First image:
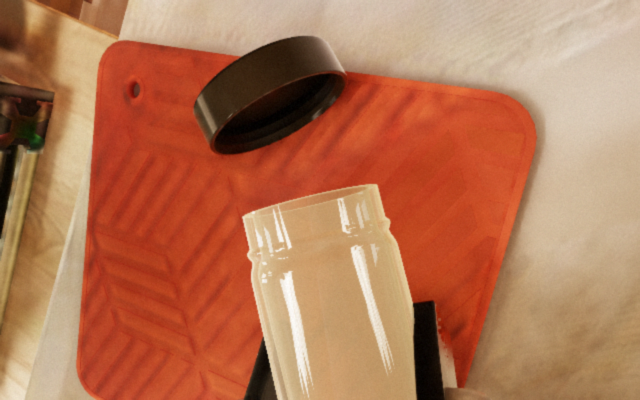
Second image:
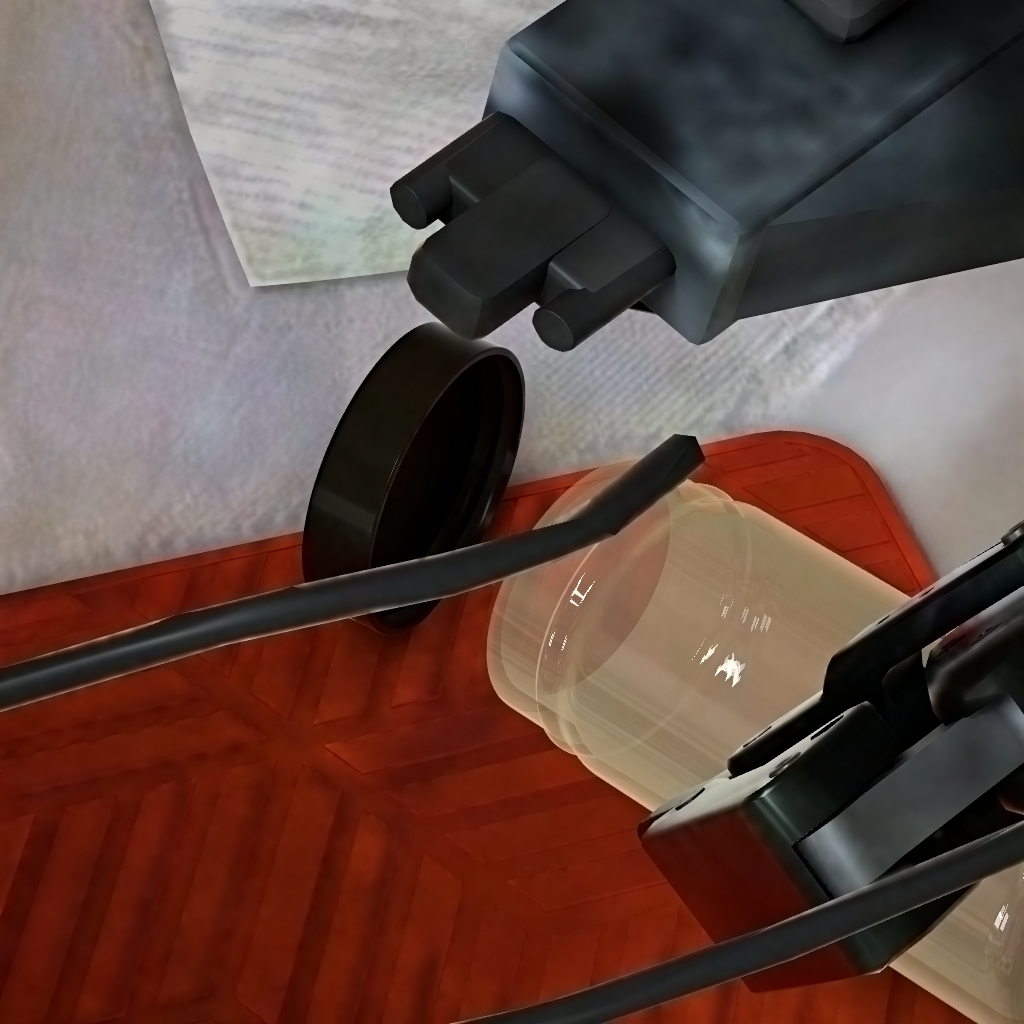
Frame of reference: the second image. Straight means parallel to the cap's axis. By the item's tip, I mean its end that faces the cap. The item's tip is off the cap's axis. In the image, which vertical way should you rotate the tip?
Down

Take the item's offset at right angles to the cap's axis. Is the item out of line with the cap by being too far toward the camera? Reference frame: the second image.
Yes

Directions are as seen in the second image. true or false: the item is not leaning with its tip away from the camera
false

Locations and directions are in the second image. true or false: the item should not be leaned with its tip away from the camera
true

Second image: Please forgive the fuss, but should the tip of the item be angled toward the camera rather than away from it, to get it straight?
Yes

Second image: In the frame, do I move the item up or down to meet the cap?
up
